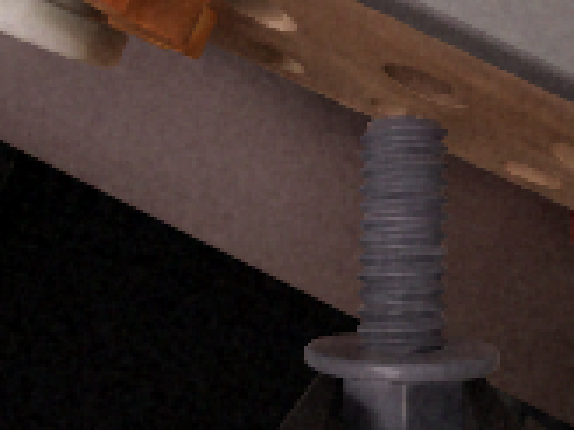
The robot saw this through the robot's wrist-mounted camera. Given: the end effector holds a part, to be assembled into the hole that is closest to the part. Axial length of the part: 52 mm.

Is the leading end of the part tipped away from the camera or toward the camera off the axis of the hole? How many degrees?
Away, 1.7°
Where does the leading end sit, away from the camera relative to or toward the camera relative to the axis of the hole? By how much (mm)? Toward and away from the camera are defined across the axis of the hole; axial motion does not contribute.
Can't tell exactly from this view: somewhere between 9.0 mm toward and 2.0 mm away. I'd look again from closer, or from another side.
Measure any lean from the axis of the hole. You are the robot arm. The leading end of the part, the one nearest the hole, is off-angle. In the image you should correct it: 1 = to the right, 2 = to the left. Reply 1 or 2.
1
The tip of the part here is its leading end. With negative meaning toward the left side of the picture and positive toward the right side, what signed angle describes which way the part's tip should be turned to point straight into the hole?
+22.9°
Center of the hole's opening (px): (425, 86)
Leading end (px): (407, 123)
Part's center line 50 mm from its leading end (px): (404, 414)
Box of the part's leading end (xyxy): [367, 115, 447, 131]
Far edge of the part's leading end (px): (404, 131)
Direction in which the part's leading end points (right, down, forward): [0.02, -0.99, 0.13]
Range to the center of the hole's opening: 11.3 cm
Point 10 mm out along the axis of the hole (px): (404, 134)
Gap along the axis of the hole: 8.5 mm
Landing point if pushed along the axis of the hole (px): (426, 81)
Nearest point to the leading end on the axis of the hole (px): (407, 127)
